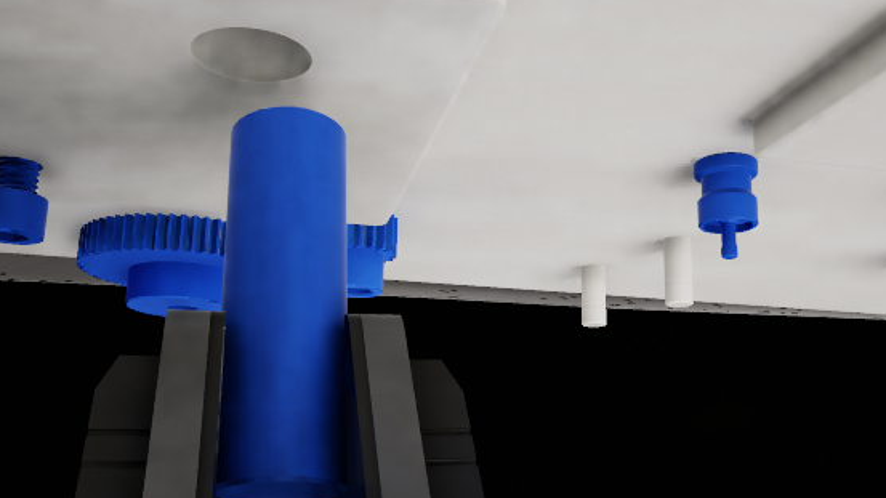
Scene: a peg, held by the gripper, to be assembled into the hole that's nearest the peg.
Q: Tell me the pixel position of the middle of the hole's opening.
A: (251, 56)
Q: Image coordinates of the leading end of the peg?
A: (289, 135)
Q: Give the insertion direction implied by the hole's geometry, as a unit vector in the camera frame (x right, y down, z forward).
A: [0.03, -0.97, 0.24]
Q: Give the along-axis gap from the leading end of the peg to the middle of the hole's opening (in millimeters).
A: 12 mm
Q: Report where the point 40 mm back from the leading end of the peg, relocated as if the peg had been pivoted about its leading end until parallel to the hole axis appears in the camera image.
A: (269, 428)
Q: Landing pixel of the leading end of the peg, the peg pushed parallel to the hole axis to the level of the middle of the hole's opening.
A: (294, 56)
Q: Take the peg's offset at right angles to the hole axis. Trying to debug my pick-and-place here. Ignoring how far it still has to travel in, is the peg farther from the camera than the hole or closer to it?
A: Closer
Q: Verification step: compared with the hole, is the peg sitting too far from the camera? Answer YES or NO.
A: NO
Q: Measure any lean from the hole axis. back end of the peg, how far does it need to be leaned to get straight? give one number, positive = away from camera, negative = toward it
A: +10.8°
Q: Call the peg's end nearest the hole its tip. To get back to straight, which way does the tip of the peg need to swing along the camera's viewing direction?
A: Toward the camera
